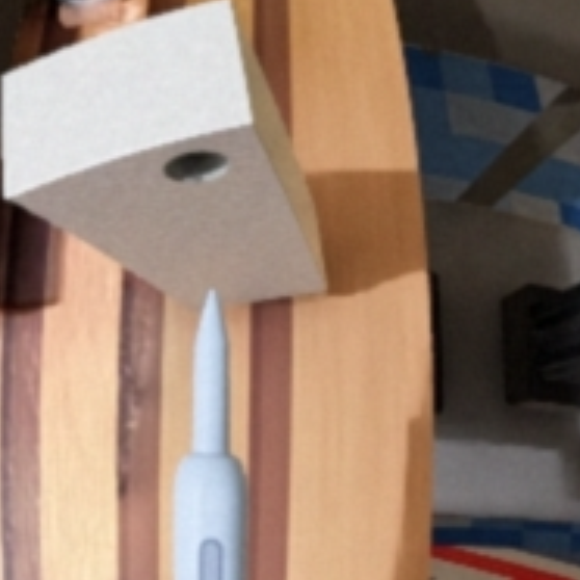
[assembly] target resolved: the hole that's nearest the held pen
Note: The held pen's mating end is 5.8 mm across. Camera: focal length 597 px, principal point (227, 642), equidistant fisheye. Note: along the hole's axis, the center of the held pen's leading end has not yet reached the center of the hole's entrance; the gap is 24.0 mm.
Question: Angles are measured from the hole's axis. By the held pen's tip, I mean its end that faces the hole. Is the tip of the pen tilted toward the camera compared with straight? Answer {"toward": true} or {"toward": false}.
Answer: {"toward": true}

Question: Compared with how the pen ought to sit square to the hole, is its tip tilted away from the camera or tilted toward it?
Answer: Toward it

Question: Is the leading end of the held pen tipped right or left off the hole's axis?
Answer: right
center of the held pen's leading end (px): (213, 290)
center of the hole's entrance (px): (196, 167)
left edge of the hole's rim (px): (162, 171)
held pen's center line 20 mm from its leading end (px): (211, 409)
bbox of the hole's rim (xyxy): [162, 151, 230, 182]
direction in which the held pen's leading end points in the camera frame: [0.01, -0.94, -0.34]
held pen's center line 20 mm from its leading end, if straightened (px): (227, 408)
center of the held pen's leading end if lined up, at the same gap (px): (212, 290)
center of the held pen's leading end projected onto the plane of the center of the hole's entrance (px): (197, 166)
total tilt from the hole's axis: 8 degrees
